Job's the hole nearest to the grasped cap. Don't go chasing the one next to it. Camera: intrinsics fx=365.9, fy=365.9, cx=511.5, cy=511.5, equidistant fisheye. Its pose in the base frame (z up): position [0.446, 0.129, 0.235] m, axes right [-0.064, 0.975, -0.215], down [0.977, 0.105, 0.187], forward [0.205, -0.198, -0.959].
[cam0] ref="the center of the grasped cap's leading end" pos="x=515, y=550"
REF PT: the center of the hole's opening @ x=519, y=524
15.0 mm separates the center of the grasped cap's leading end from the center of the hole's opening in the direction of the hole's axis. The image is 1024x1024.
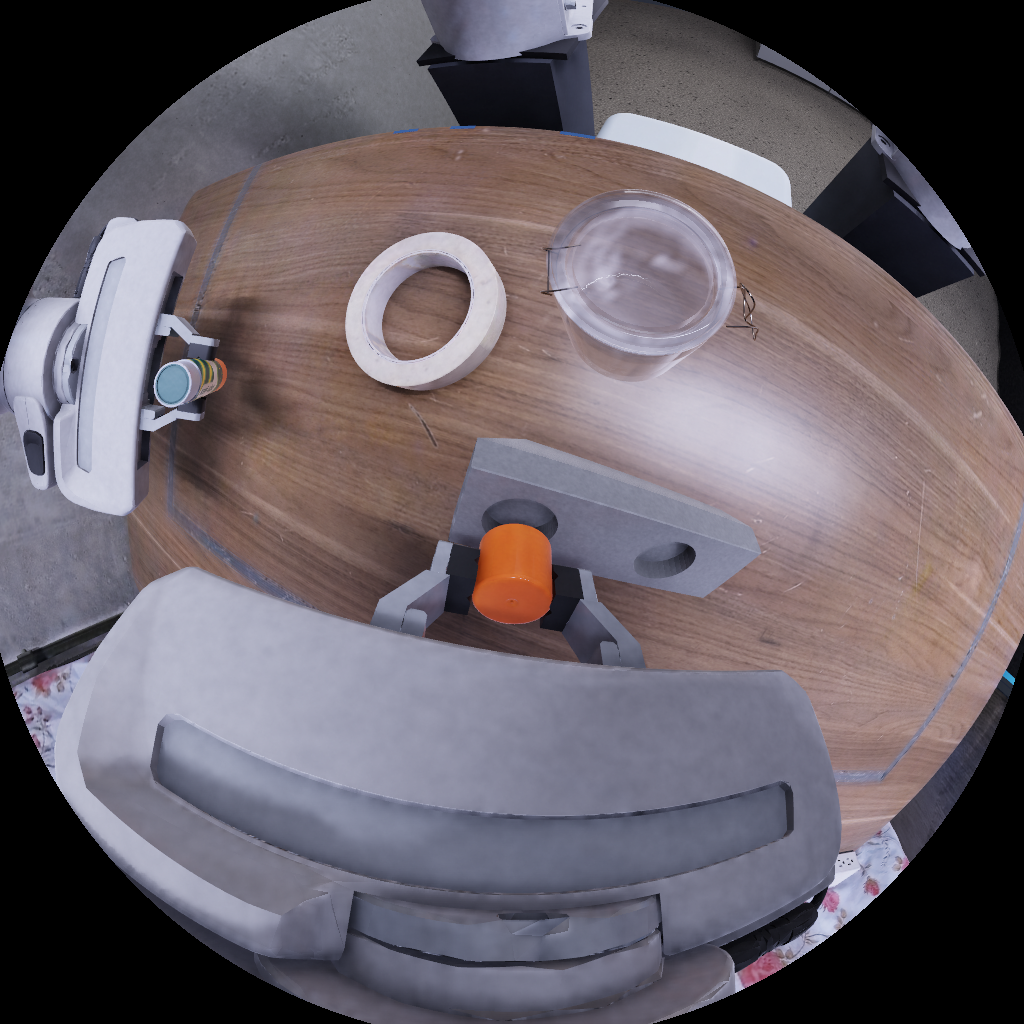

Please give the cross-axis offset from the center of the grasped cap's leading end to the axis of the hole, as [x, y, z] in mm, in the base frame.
[2.6, 0.5, -2.1]
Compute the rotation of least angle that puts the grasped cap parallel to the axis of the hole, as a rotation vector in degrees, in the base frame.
[1, 9, -2]
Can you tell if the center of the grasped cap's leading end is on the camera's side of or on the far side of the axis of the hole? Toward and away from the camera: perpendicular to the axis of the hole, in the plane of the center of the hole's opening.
Camera's side
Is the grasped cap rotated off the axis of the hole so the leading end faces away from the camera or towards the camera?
Away
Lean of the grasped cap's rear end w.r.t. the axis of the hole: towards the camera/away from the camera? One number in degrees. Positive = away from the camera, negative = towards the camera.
-10
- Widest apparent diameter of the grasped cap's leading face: 72 px
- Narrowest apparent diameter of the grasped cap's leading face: 50 px
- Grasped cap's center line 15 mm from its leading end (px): x=513, y=581
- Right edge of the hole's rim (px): x=557, y=527
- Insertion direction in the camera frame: [0.07, -0.75, 0.66]
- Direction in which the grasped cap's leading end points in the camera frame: [0.05, -0.63, 0.77]
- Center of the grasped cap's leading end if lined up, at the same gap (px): x=517, y=555
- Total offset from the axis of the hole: 3 mm
